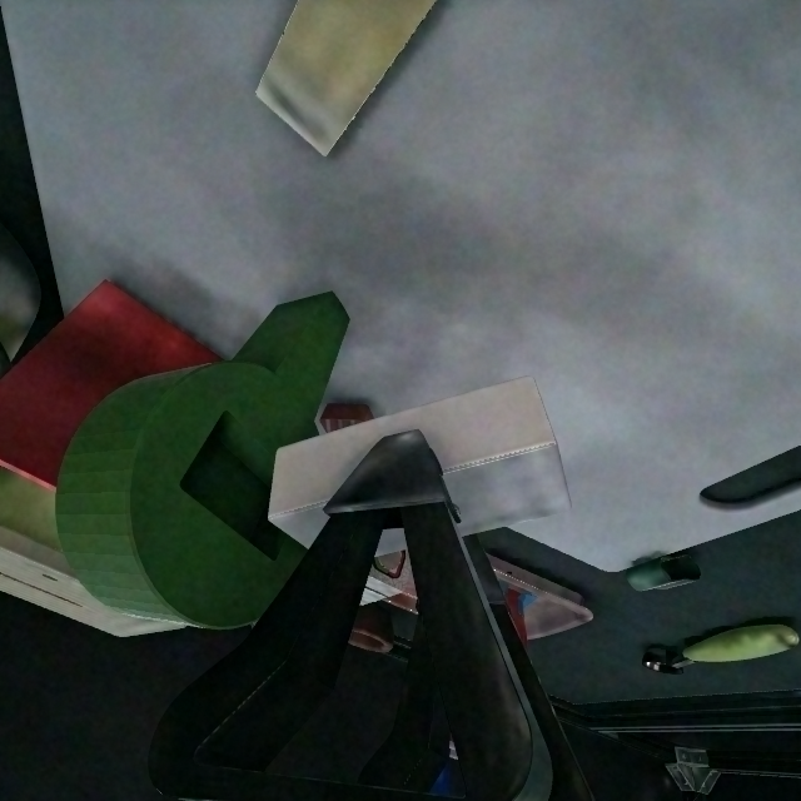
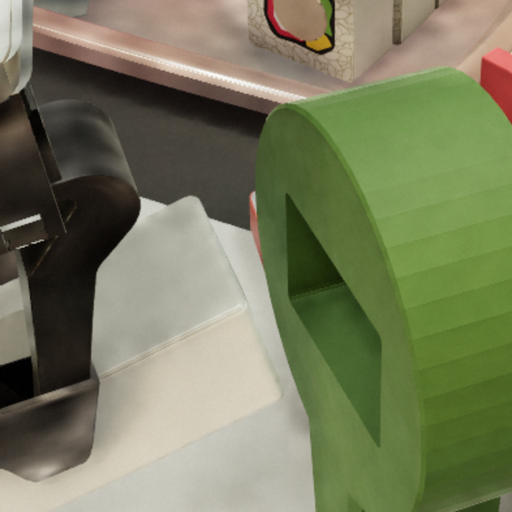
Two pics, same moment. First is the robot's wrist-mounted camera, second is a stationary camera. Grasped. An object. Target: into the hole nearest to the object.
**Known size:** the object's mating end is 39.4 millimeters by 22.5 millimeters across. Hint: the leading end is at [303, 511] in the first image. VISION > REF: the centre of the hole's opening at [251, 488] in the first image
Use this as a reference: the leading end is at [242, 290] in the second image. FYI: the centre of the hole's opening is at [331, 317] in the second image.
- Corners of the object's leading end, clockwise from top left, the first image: [271, 448], [332, 505], [331, 568], [264, 520]
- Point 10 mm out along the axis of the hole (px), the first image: [276, 487]
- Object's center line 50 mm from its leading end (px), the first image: [461, 469]
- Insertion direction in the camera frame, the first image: [-0.88, 0.11, 0.47]
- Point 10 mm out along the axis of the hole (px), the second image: [279, 332]
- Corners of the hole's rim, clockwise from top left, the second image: [285, 189], [381, 338], [380, 451], [288, 299]
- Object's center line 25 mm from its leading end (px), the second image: [115, 351]
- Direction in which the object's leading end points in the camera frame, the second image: [0.90, -0.43, 0.09]
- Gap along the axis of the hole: 0.0123 m
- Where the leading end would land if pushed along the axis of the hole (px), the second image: [306, 273]
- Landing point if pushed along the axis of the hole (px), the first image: [272, 511]
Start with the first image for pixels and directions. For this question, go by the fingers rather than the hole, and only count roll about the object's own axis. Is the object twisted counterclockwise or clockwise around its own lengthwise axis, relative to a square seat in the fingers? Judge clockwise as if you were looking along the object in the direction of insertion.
Counterclockwise
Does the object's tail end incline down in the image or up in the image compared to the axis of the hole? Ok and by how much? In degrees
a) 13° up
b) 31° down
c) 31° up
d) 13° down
a
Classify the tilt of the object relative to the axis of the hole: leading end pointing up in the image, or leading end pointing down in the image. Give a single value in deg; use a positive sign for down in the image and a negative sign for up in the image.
13
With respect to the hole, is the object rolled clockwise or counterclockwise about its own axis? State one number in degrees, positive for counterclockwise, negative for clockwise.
7
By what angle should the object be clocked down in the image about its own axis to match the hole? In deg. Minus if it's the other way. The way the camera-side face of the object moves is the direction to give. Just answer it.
-7
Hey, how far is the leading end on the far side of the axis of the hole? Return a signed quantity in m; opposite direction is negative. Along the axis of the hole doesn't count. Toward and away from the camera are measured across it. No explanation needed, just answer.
0.0094
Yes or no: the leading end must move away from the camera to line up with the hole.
No
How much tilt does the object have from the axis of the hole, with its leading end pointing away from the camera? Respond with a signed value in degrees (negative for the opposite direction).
-13
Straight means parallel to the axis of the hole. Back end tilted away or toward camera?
away
